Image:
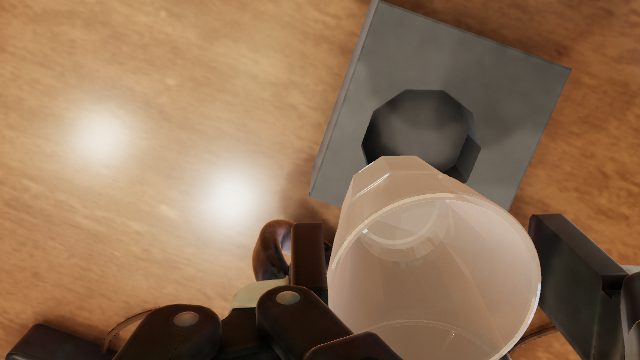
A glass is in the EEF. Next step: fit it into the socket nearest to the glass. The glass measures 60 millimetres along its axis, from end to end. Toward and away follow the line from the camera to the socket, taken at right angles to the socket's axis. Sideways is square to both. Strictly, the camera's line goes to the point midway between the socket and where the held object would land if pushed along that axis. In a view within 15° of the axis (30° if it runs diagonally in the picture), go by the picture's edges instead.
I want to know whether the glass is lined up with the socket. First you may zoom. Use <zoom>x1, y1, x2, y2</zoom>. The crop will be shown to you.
<zoom>280, 50, 590, 360</zoom>
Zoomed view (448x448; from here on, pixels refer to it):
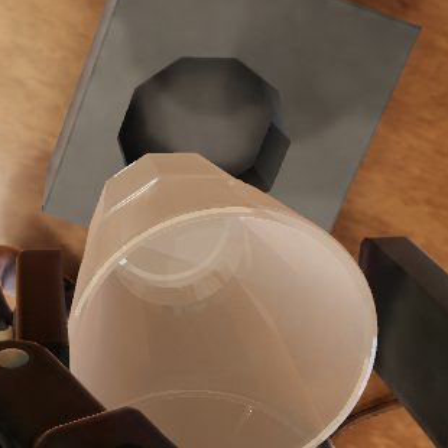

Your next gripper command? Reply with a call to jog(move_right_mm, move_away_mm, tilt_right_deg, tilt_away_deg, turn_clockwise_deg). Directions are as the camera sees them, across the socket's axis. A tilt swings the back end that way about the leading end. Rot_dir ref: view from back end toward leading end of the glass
jog(16.4, -1.9, -2, -5, 0)
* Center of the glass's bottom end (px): (167, 222)
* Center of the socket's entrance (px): (203, 139)
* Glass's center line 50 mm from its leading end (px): (211, 326)
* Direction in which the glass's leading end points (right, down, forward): [-0.05, -0.34, 0.94]

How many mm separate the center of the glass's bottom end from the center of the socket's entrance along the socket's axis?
Can't tell exactly from nearly end-on: roughly 24 to 51 mm. A look from the side would settle it.
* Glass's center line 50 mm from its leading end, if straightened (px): (192, 308)
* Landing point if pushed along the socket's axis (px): (151, 169)
